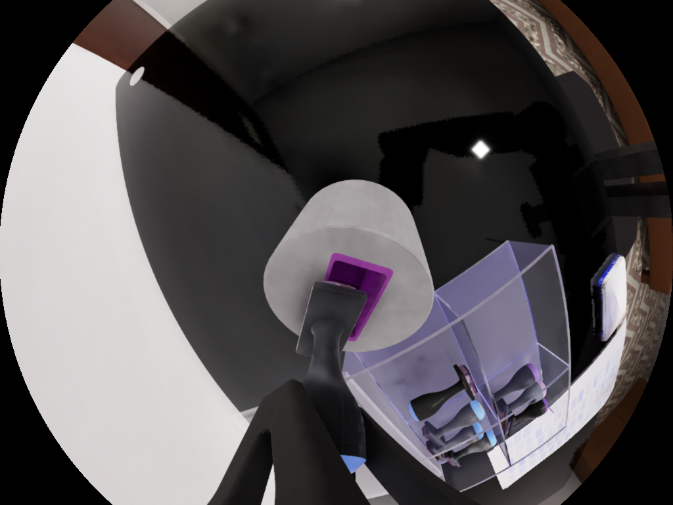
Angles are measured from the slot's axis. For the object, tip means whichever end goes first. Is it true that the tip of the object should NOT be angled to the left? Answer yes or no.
yes

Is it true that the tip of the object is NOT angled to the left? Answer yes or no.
no

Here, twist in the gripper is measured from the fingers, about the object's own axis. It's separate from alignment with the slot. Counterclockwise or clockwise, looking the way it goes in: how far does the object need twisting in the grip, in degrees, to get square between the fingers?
clockwise, 30.4 degrees

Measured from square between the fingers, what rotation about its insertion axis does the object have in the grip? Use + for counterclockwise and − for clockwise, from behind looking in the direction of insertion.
30.4°

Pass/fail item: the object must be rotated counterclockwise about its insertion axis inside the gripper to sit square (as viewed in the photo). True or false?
False

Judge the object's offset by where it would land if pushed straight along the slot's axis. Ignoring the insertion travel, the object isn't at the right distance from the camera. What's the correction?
Bring it closer to the camera.

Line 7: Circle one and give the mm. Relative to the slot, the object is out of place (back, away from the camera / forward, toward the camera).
Back, away from the camera, 5 mm

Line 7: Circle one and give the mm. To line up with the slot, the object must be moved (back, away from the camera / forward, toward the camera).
Forward, toward the camera, 5 mm

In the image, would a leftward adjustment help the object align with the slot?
No

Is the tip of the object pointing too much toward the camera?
No

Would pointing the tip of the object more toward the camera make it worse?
No

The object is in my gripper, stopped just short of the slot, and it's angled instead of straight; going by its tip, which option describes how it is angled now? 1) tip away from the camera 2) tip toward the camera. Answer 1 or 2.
1
